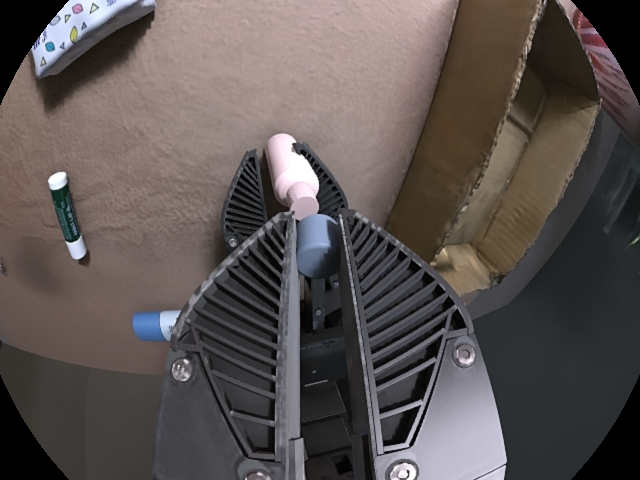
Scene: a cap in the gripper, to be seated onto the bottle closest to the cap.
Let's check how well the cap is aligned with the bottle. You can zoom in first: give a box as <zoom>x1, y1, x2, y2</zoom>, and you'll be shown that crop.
<zoom>250, 170, 380, 300</zoom>
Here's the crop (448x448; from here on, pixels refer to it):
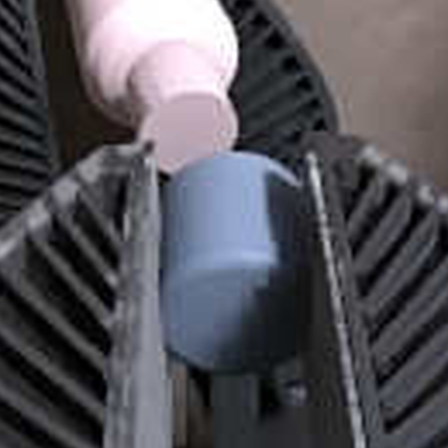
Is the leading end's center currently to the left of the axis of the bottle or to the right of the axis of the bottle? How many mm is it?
right, 1.2 mm
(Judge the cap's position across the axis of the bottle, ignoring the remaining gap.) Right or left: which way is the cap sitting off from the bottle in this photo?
right
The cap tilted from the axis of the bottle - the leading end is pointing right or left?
right
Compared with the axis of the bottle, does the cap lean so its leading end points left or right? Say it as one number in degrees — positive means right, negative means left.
12
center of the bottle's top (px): (189, 134)
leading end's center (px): (231, 210)
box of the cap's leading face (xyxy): [154, 147, 308, 267]
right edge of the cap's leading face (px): (307, 191)
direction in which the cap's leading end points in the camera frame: [-0.04, -0.66, 0.75]
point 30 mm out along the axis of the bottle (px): (263, 327)
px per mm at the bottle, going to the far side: 7.0
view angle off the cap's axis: 39°
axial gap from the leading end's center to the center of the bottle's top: 16.2 mm
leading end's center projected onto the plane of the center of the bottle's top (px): (195, 120)
